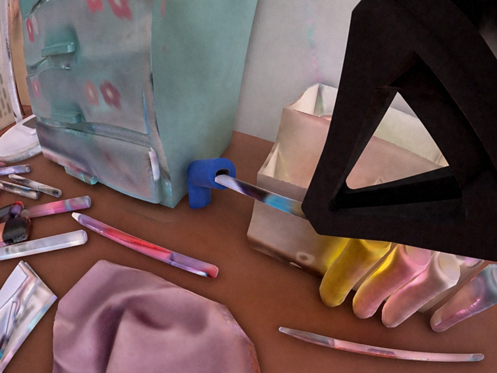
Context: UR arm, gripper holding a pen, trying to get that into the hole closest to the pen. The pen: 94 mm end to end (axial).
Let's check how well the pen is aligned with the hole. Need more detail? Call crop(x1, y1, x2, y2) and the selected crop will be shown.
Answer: crop(180, 130, 280, 230)
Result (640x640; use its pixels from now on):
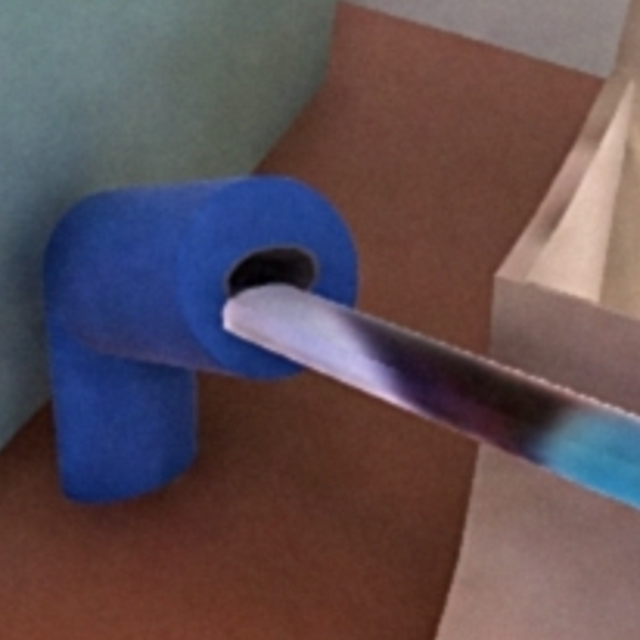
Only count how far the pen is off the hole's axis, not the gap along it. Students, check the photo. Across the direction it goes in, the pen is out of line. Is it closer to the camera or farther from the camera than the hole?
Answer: Closer
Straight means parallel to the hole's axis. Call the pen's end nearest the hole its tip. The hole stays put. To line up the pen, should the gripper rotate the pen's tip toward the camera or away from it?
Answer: Rotate the tip 10.7° away from the camera.
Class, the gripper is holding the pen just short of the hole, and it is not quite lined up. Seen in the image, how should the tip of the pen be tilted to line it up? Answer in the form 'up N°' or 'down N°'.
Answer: down 10.4°
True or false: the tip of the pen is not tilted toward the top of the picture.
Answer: False
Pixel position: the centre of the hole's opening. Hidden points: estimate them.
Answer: (272, 278)
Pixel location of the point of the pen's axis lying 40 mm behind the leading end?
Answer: (551, 418)
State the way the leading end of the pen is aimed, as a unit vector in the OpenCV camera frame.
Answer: [-0.68, -0.25, 0.69]
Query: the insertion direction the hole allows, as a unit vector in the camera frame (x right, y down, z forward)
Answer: [-0.56, -0.07, 0.83]
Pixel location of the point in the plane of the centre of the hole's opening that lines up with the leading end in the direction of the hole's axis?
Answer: (242, 303)
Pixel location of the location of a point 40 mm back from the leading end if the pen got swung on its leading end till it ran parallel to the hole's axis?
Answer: (492, 323)
